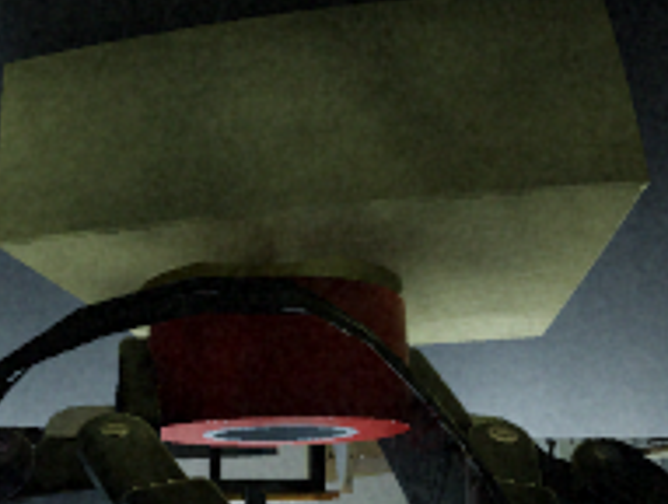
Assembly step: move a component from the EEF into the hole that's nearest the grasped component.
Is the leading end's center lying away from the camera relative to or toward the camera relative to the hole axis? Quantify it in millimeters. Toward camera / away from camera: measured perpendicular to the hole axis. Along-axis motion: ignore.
Can't tell exactly from this view: somewhere between 1.0 mm toward and 11.0 mm away. I'd look again from closer, or from another side.
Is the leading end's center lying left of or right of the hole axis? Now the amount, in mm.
Right, 1.2 mm
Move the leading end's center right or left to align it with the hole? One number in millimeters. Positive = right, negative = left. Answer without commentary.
-1.2
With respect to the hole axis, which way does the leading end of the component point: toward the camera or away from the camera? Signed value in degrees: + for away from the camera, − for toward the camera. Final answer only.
1
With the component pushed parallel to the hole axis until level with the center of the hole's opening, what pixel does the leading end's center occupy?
(276, 299)
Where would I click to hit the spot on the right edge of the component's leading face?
(403, 308)
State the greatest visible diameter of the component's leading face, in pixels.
257 px
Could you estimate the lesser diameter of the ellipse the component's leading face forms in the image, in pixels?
66 px
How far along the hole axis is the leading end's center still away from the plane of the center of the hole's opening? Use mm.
2.7 mm
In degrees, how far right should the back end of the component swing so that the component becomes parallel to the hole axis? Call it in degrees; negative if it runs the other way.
0
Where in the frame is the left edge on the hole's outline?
(138, 300)
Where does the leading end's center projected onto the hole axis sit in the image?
(270, 308)
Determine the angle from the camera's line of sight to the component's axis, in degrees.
76°
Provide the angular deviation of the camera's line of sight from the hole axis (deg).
75°
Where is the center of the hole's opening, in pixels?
(270, 295)
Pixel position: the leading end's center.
(277, 312)
